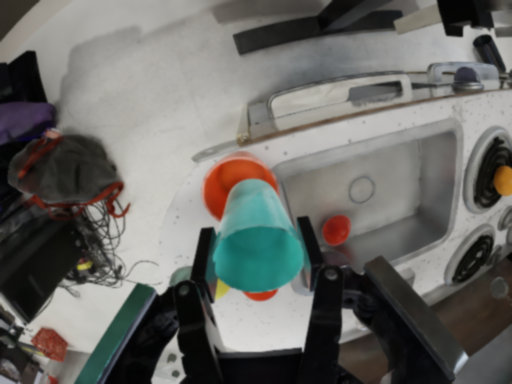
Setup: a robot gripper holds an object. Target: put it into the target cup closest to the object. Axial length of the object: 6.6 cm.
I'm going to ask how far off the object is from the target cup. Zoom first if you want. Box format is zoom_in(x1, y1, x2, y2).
zoom_in(130, 140, 320, 330)
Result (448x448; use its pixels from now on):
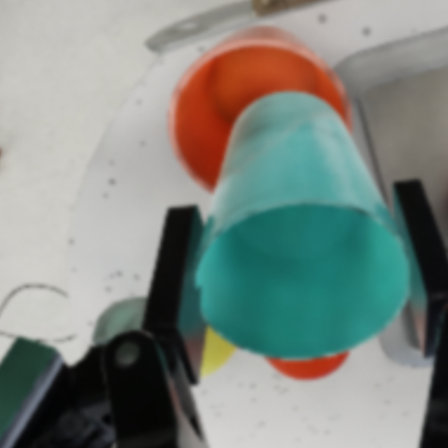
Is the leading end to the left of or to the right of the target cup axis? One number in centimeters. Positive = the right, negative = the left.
+0.90
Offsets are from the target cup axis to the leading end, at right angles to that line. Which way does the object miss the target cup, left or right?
right
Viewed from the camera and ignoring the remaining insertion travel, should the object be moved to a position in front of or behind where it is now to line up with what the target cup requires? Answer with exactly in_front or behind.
in_front
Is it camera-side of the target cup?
No.
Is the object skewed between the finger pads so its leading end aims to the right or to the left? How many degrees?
left, 2°
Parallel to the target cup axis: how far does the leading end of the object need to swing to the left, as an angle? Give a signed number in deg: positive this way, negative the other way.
-1
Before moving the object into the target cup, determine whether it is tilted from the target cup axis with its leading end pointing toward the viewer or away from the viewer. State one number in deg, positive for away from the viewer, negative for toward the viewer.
-2
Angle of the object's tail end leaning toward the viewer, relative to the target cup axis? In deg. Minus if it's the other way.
-2
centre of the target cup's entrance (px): (259,128)
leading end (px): (288,143)
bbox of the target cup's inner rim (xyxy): [174, 45, 346, 201]
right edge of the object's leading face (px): (347,142)
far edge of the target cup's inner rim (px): (261,202)
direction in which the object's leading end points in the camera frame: [-0.06, -0.45, 0.89]
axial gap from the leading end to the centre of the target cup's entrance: 0.11 cm
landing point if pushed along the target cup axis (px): (288,142)
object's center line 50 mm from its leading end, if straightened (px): (295,238)
